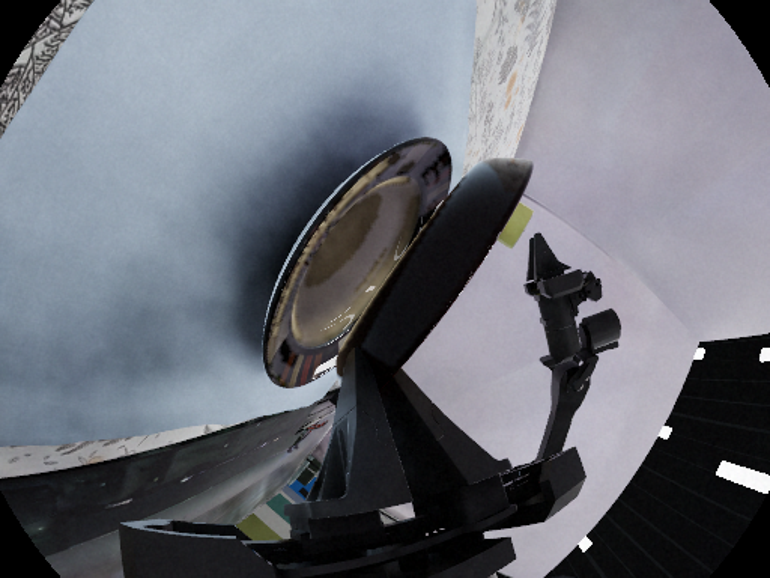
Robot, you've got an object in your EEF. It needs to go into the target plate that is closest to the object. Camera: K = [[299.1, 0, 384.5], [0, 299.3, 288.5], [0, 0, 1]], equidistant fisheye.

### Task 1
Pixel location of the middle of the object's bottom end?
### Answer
[407, 257]
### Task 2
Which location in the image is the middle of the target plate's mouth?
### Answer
[377, 272]
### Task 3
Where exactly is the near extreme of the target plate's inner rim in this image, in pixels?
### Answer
[310, 241]
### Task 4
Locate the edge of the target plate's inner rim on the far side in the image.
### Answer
[403, 285]
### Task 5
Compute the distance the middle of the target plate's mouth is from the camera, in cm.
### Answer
23.6 cm
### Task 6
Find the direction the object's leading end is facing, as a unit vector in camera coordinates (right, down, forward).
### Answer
[-0.80, -0.59, 0.05]
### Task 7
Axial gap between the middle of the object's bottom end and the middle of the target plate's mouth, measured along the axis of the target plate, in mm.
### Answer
21.9 mm
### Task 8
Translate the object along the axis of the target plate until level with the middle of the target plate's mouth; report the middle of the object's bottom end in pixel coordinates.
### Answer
[380, 240]
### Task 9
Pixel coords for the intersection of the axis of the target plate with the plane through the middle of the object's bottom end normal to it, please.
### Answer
[399, 288]
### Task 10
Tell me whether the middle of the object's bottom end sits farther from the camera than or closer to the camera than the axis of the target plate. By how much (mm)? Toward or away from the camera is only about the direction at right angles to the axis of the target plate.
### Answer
Unclear from this view: somewhere between 41.0 mm closer and 25.0 mm closer. I'd look again from closer, or from another side.
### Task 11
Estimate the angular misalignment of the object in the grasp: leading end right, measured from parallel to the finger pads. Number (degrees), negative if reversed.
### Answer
-50.3
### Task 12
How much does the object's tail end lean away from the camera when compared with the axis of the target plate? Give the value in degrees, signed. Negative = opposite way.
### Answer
11.8
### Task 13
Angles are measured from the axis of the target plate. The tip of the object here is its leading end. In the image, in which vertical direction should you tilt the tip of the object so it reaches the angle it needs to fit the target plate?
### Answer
Down
